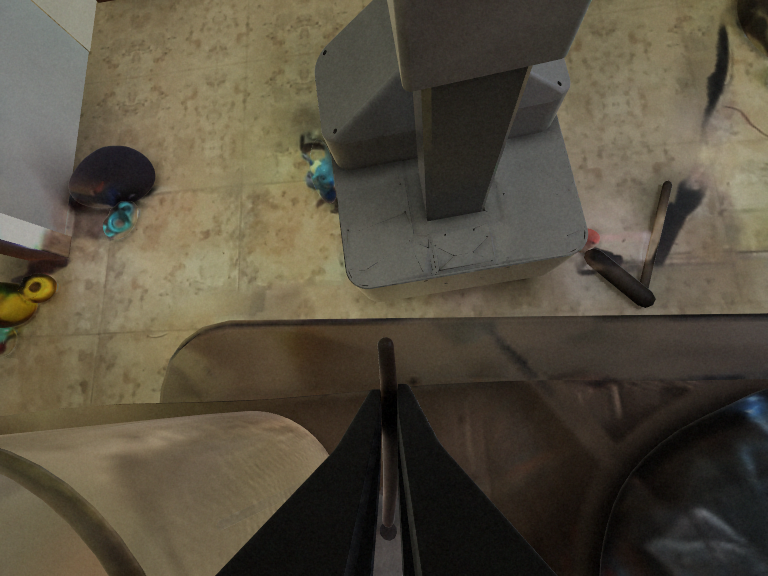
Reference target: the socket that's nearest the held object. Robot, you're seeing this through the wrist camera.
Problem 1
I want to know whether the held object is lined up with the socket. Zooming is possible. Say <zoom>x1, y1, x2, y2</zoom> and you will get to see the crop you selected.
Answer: <zoom>340, 460, 440, 560</zoom>
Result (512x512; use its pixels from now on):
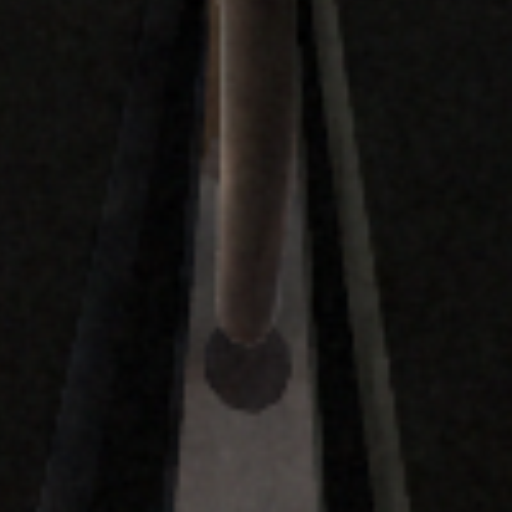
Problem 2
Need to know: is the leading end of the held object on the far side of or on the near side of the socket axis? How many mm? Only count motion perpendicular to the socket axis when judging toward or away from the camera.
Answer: Far side, 1.9 mm
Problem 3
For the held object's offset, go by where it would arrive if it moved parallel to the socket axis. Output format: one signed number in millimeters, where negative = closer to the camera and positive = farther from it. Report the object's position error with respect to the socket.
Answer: 1.9
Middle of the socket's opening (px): [247, 363]
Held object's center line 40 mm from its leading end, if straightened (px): [236, 63]
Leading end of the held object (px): [247, 324]
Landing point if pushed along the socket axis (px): [248, 337]
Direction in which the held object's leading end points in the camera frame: [0.01, 0.83, 0.56]
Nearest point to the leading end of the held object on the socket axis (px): [246, 349]
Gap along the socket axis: 2.5 mm
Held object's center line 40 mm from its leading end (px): [243, 52]
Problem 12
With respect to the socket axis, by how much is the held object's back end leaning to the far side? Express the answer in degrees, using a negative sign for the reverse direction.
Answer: 1
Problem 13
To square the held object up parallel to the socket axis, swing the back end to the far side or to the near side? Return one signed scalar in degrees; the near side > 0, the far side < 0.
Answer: 1
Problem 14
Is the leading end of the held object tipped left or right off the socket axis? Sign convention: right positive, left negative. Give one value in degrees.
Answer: -1
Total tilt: 1 degree
